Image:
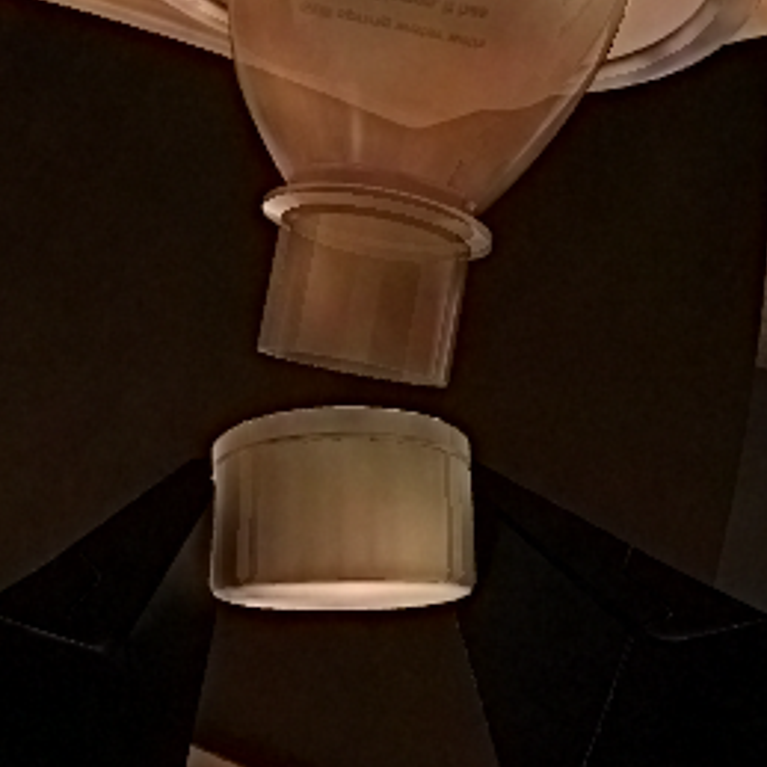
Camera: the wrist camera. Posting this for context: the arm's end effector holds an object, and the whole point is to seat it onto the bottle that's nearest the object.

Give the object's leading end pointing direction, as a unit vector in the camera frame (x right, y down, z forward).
[0.02, -0.96, 0.27]
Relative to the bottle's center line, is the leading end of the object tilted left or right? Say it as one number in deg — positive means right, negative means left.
-12
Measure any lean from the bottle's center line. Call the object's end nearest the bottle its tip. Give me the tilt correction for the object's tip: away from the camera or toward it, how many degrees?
Toward the camera, 19°
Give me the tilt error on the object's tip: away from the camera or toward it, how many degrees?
Away from the camera, 19°
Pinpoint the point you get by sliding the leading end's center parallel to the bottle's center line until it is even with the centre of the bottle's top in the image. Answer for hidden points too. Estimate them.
(356, 368)
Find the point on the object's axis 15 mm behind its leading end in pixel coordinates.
(342, 566)
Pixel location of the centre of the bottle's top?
(352, 367)
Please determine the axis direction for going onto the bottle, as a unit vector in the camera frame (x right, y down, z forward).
[0.19, -0.98, -0.07]
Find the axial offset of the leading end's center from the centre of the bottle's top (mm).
10 mm
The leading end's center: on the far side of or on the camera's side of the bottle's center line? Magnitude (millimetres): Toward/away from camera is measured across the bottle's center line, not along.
Hard to tell from this view: somewhere between 18 mm to the camera's side and 3 mm to the far side. A closer look or another angle would help.
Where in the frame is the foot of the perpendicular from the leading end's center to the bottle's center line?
(337, 448)
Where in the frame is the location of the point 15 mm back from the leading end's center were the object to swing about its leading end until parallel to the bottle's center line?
(317, 563)
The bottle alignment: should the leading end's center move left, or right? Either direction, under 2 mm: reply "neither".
neither
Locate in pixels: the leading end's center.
(340, 449)
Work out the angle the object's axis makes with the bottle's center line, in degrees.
22°
